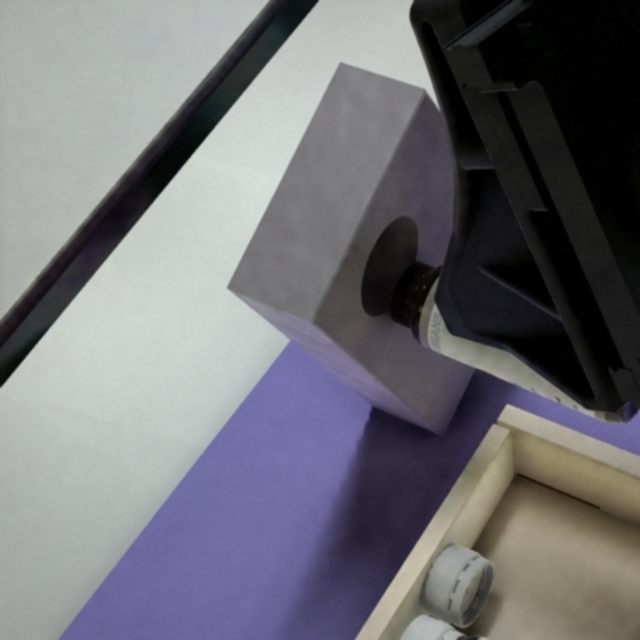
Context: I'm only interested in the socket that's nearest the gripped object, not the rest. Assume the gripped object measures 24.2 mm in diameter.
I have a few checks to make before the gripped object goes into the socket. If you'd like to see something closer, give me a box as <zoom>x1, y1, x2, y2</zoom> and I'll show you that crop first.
<zoom>260, 140, 520, 400</zoom>
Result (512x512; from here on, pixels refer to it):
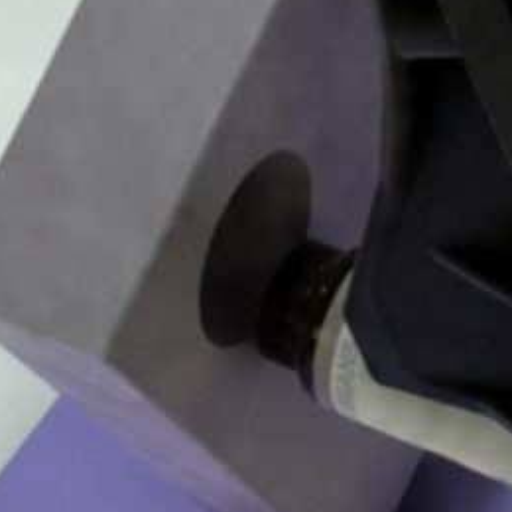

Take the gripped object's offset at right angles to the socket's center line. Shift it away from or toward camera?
Toward

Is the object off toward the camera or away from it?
away

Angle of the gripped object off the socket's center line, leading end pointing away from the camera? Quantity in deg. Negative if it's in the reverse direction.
-0.3
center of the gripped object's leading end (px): (292, 300)
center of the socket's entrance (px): (256, 249)
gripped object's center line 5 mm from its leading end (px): (322, 312)
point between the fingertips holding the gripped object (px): (411, 298)
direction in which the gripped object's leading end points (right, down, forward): [-0.82, -0.35, 0.45]
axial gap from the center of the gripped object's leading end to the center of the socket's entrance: 2.9 mm
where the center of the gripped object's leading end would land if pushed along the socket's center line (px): (274, 293)
